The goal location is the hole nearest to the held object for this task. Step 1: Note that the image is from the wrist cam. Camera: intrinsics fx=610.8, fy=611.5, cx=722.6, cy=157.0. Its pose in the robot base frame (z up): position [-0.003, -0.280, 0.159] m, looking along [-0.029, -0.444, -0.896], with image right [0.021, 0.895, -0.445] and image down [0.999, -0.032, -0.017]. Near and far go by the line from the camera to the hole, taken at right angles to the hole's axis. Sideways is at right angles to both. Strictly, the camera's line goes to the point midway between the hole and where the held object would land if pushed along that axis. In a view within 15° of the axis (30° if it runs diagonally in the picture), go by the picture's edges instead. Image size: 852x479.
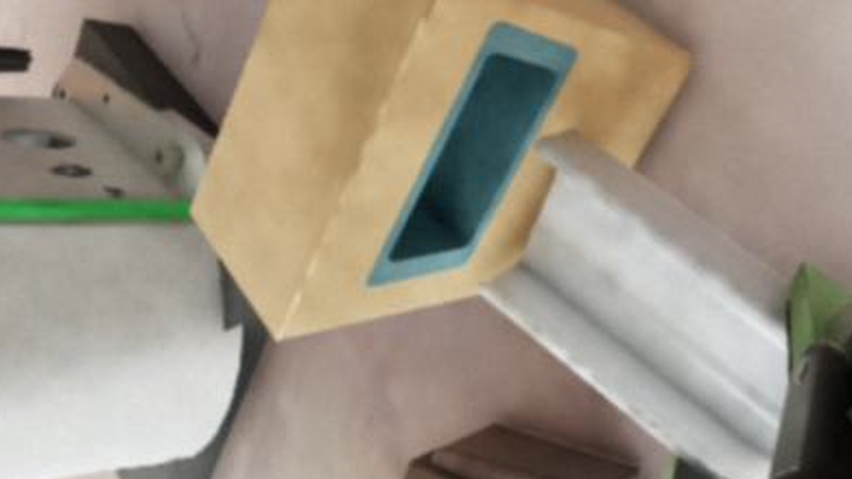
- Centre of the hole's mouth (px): [476, 163]
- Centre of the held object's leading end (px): [526, 209]
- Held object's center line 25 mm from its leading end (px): [603, 269]
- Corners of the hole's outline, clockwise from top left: [489, 52], [563, 68], [466, 250], [385, 262]
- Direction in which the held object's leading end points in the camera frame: [-0.81, -0.56, 0.18]
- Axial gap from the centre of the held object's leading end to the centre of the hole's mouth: 5.2 mm
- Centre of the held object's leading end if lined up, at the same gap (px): [490, 176]
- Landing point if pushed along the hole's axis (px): [513, 196]
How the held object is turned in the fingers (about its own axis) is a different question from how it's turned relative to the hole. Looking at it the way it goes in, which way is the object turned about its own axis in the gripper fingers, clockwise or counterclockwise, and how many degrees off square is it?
11° counterclockwise
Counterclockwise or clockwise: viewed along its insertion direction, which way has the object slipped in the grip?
It has slipped counterclockwise in the grip.
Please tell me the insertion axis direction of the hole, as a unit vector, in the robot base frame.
[-0.60, -0.80, 0.00]
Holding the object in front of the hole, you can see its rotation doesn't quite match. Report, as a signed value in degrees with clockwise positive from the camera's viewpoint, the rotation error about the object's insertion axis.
-12 degrees
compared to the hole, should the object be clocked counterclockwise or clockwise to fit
clockwise
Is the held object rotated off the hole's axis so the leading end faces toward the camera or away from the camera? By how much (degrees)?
Toward, 10°
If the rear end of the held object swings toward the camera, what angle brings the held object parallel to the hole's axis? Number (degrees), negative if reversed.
10
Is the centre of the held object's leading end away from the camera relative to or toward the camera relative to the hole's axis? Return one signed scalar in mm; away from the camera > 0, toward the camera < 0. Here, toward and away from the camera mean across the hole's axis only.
19.8
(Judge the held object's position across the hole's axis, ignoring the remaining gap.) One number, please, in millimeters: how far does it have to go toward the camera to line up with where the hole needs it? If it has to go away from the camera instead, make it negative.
+19.8 mm
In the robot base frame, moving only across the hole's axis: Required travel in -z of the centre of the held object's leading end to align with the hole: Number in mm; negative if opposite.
-16.9
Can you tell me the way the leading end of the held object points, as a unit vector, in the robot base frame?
[-0.58, -0.79, 0.20]
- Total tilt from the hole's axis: 12°
